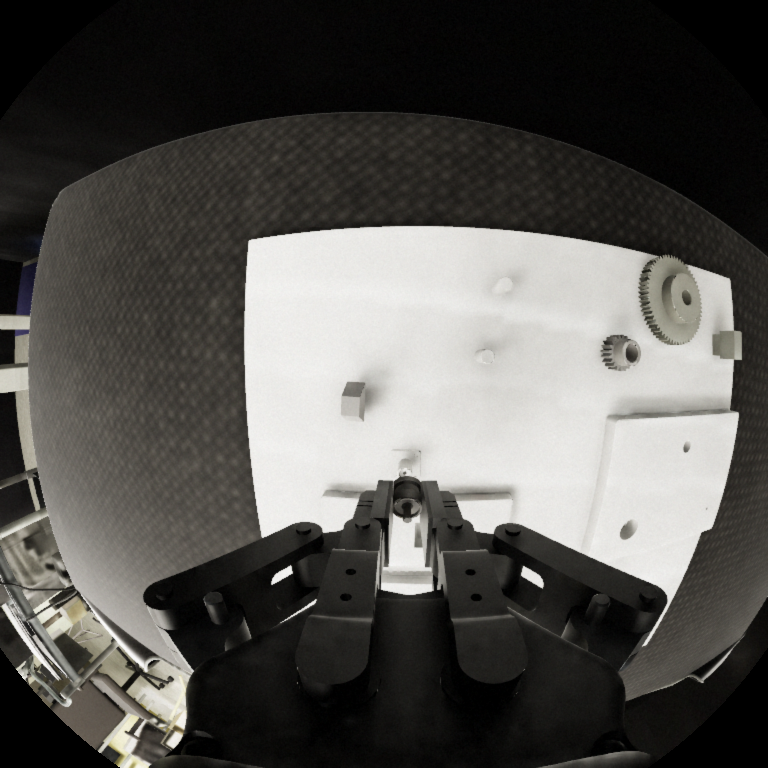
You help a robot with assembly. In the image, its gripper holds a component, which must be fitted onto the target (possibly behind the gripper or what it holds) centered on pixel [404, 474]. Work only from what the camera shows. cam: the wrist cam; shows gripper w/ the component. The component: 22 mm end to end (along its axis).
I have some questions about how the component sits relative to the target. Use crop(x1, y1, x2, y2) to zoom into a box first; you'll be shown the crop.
crop(350, 440, 450, 540)
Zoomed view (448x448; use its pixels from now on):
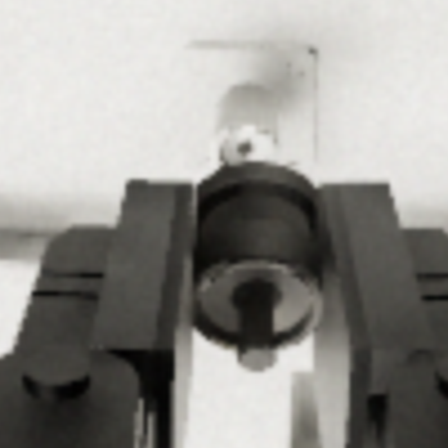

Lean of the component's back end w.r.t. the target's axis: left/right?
right

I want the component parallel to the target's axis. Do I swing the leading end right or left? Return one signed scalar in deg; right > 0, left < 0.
+3

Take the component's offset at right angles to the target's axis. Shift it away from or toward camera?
Away

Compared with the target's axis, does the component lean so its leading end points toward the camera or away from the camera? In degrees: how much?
16° toward

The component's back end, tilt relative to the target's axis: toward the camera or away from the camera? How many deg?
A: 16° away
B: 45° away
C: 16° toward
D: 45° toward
A

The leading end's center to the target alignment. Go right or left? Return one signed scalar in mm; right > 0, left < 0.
-1.6

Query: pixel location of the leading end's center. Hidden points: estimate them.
(255,212)

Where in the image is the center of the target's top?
(245,154)

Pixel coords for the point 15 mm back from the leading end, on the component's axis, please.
(255,309)

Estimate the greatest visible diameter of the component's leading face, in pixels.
141

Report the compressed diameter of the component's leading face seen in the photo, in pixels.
105

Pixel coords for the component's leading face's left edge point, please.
(184,210)

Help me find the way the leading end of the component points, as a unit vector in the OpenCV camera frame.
[0.05, -0.36, 0.93]

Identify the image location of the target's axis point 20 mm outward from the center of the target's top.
(239,221)

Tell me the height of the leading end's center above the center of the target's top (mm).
23.7

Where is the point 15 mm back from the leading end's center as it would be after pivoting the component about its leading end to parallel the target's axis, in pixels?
(251,275)

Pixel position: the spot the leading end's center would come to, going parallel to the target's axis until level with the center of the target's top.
(259,133)
